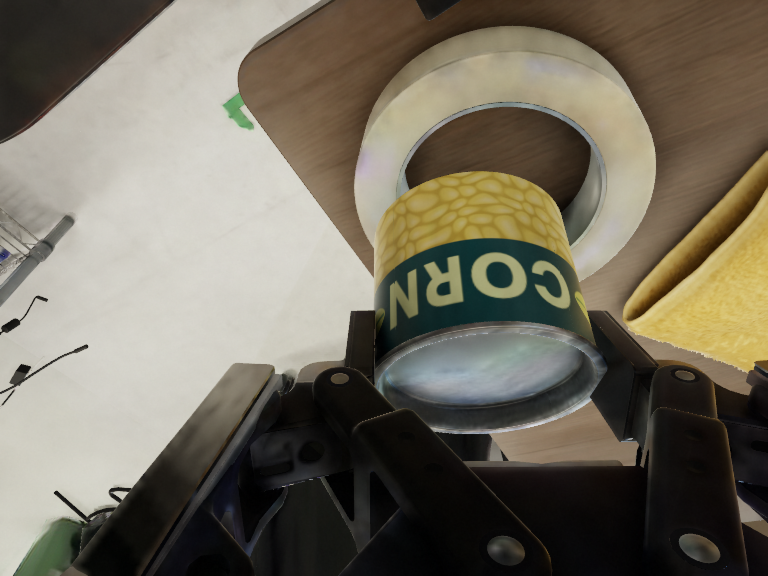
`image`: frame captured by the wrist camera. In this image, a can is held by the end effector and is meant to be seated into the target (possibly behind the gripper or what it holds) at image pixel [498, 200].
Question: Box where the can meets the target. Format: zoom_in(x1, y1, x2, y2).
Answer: zoom_in(210, 0, 680, 470)
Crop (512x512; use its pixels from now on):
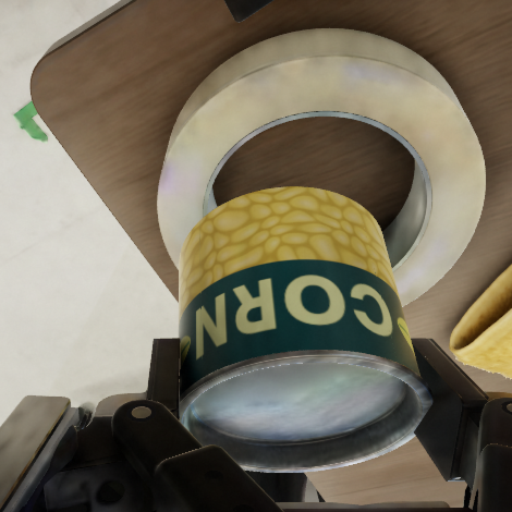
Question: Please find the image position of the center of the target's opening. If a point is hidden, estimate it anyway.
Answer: (313, 218)
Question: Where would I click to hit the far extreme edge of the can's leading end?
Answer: (284, 320)
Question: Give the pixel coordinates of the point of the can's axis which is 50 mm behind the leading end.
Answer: (296, 404)
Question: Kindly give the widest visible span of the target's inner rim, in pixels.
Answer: 222 px
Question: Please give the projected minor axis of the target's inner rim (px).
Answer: 181 px
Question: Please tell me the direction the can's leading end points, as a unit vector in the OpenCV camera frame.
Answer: [0.00, -0.80, 0.59]
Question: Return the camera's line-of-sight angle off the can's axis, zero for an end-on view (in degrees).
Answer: 49.1°
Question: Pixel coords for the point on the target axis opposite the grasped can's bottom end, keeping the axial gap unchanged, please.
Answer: (319, 274)
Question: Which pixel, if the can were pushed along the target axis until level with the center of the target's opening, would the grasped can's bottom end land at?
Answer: (278, 207)
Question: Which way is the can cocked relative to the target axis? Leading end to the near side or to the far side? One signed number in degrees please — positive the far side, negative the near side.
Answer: -11.6
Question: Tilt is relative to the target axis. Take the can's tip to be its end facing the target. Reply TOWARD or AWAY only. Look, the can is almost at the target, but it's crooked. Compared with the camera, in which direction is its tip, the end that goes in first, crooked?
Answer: TOWARD
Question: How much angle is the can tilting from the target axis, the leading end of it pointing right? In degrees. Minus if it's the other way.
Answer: -3.8
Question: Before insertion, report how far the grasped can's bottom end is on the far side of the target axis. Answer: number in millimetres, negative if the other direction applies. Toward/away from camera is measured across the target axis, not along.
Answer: -5.8
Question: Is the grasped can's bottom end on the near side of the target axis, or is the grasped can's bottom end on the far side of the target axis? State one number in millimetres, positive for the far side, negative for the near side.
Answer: -5.8
